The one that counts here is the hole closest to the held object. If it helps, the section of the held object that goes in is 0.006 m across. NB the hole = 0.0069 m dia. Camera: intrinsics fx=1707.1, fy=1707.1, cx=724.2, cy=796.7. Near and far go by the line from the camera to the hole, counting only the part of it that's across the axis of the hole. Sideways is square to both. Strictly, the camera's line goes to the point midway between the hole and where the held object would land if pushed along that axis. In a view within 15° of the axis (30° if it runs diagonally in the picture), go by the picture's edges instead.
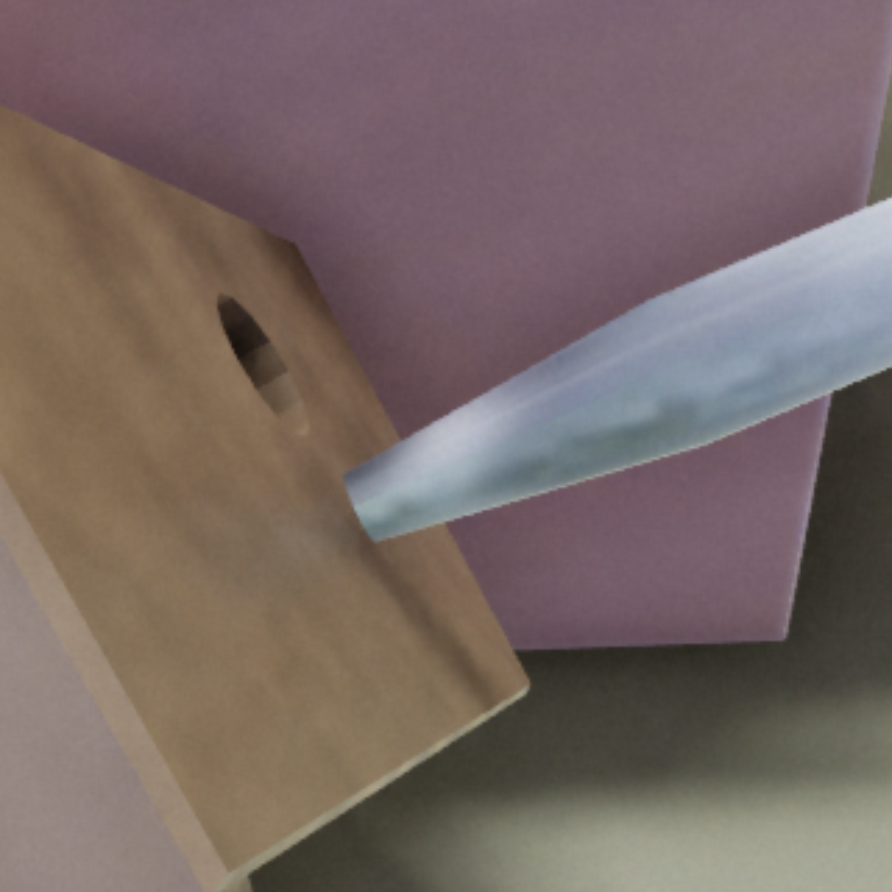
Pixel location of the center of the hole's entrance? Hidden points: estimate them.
(264, 365)
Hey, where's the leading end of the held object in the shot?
(359, 509)
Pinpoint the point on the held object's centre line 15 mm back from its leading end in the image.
(676, 369)
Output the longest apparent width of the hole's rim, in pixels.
166 px
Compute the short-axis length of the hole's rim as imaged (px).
38 px
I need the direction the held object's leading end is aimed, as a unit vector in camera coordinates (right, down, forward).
[-0.92, 0.40, 0.02]
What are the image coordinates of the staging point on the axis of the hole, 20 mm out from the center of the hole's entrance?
(666, 139)
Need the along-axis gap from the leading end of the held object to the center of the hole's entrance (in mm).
1.1 mm
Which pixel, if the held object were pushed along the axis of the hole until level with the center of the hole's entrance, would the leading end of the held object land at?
(338, 520)
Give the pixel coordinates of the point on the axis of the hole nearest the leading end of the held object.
(284, 353)
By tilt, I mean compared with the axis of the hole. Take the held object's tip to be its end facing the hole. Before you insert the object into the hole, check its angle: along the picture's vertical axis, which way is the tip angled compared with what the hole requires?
Up
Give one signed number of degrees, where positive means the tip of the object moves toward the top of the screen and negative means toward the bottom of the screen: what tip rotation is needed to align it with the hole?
-5
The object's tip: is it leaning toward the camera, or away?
toward
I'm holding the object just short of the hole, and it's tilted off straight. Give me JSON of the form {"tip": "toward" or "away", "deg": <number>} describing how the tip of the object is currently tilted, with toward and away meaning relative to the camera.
{"tip": "toward", "deg": 5}
